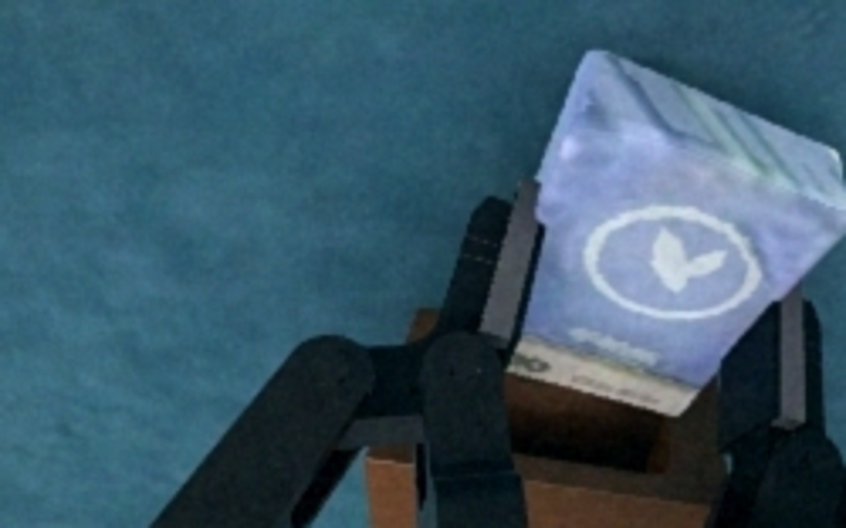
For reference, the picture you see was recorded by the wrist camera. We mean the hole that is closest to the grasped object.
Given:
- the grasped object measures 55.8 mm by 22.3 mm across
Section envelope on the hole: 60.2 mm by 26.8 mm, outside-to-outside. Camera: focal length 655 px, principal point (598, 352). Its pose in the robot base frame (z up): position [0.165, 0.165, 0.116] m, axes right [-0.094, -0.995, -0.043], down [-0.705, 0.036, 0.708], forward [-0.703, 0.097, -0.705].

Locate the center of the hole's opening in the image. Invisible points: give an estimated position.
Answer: (568, 424)
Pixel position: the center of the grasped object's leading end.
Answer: (584, 361)
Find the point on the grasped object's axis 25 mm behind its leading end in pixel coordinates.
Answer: (619, 303)
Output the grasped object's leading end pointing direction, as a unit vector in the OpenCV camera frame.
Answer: [-0.34, 0.54, 0.77]
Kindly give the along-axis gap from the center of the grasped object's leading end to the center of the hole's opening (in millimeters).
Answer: 27 mm
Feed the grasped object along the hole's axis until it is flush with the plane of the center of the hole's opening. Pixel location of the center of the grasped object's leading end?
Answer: (568, 423)
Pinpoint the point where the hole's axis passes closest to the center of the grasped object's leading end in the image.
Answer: (584, 361)
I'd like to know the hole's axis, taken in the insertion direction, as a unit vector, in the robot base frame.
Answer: [-0.96, 0.28, 0.00]
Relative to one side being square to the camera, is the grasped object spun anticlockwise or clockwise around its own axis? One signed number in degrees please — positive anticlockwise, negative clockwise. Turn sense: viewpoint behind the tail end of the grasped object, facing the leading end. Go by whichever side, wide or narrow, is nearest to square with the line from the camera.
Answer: +18.8
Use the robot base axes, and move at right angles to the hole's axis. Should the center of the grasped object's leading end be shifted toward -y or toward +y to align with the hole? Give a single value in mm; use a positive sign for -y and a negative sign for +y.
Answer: 0
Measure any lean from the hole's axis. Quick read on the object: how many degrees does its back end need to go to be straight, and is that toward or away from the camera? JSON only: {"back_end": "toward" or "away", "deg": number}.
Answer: {"back_end": "away", "deg": 7.1}
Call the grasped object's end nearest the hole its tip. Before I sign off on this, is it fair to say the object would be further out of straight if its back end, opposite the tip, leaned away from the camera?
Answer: No
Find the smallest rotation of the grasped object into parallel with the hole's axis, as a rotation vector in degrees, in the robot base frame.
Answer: [2, 8, 9]
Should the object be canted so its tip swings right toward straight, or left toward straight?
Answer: Right
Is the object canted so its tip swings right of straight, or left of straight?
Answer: Left
